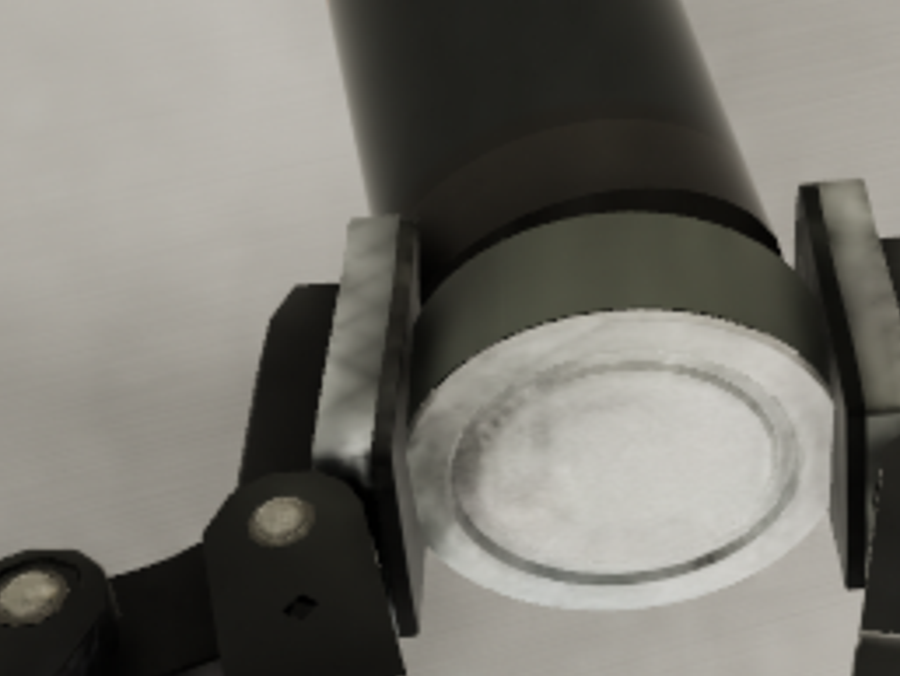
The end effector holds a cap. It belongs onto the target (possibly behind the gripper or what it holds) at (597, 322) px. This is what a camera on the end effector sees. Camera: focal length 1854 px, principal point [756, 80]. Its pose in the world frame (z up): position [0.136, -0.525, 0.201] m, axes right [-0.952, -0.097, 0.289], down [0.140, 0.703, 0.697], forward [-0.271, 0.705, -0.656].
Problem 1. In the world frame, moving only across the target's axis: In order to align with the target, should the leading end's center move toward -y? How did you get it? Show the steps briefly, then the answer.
Move to the right ≈ -0.6 mm, along [-0.98, -0.21, 0.00]
Move further from the camera ≈ 6.3 mm, along [-0.21, 0.98, 0.00]
y: -0.6 × -0.21 + 6.3 × 0.98 = 6.3 mm
So: No
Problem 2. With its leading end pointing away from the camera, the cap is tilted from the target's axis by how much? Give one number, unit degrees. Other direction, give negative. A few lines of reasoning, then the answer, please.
If it were straight, the cap would be seen about 56° from end-on
It's seen about 47° from end-on
Its rear end leans 56 - 47 = 9° nearer to the camera, so its leading end points further from the camera
So: 9
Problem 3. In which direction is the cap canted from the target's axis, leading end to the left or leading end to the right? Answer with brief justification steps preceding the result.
Leading end at [618, 368]
10 mm back along its center line: [624, 449]
If it were straight, that would be at [644, 455]
The difference has a component of 17.3 px to the left
At about 11.03 px/mm, that's 17.3 / 11.03 = 1.6 mm
Its rear end leans asin(1.6 / 10) = 9° that way, so its leading end points to the right
So: Right
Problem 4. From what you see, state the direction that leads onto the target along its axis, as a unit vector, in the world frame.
[0.00, 0.00, -1.00]
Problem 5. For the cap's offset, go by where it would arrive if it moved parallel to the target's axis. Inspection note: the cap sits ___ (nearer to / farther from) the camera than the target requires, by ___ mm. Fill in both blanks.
Nearer to, 6.3 mm
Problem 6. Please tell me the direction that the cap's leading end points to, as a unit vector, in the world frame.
[-0.19, 0.12, -0.98]
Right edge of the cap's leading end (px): [825, 328]
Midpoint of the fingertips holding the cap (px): [610, 254]
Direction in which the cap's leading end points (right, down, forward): [-0.12, -0.62, 0.77]
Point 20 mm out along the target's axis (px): [647, 488]
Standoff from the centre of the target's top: 10.3 mm
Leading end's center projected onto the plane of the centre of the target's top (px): [592, 284]
